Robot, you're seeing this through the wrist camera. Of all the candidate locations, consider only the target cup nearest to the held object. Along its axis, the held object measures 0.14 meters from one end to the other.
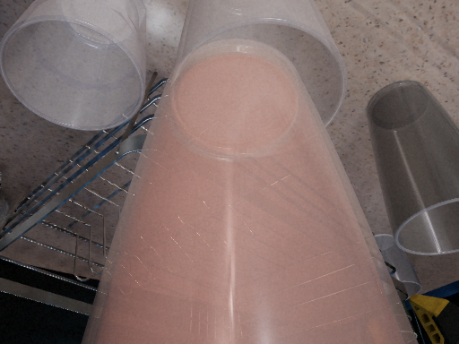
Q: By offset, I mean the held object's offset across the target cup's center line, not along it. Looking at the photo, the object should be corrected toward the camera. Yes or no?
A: No

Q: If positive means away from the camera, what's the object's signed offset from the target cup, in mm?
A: -12.9 mm

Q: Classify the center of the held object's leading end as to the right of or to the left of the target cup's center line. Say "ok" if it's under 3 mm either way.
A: Left

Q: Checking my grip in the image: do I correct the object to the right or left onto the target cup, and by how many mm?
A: Right, 11.2 mm

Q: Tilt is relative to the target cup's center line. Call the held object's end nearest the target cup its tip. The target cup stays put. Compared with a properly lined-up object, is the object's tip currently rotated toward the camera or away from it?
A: The tip is rotated 3° away from the camera.

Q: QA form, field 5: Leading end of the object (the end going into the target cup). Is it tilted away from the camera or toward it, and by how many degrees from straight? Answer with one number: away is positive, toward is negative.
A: 3°
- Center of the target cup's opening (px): (258, 100)
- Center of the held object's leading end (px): (233, 98)
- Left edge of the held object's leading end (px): (167, 105)
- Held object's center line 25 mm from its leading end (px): (235, 137)
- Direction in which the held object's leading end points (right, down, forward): [-0.02, -0.74, 0.67]
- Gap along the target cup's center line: 12.0 mm
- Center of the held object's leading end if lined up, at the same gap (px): (260, 117)
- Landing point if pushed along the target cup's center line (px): (232, 81)
